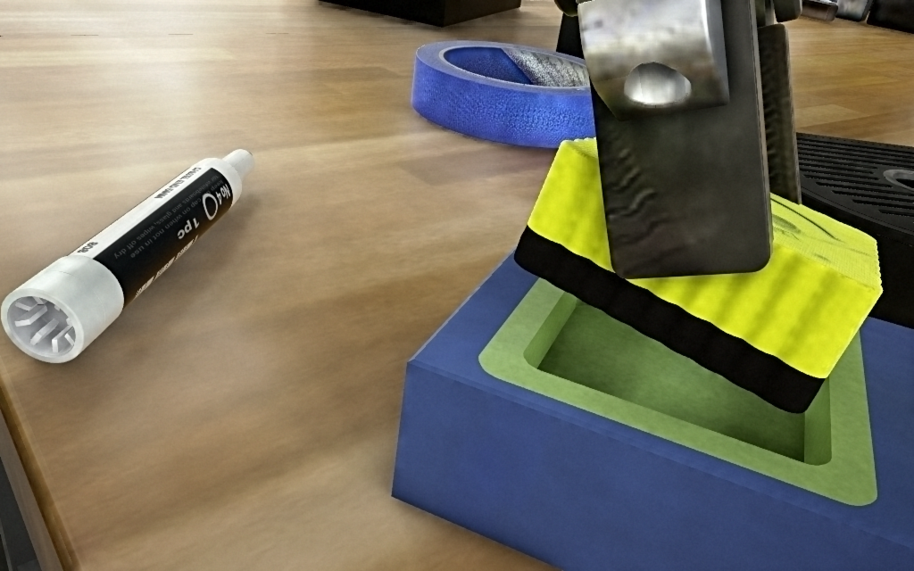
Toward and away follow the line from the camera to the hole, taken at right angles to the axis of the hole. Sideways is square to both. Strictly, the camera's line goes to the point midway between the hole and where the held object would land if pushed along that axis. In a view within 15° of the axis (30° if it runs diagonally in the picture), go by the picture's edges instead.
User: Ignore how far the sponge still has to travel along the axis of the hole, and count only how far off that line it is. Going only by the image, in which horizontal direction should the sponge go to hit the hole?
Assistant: Rightward

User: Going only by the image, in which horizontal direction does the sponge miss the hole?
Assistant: Leftward

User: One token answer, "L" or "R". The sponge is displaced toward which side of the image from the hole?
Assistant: L

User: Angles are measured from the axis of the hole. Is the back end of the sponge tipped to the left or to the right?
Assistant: right

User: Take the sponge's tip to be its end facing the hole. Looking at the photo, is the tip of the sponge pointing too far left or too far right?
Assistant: It's pointing too far left.

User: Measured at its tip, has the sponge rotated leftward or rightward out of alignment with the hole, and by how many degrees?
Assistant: Leftward, 9°

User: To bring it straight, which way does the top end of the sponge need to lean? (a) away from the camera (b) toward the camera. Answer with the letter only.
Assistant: b

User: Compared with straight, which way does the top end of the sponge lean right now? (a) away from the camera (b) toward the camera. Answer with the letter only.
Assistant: a

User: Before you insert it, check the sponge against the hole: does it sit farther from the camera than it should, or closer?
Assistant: Closer

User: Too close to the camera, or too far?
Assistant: Too close.
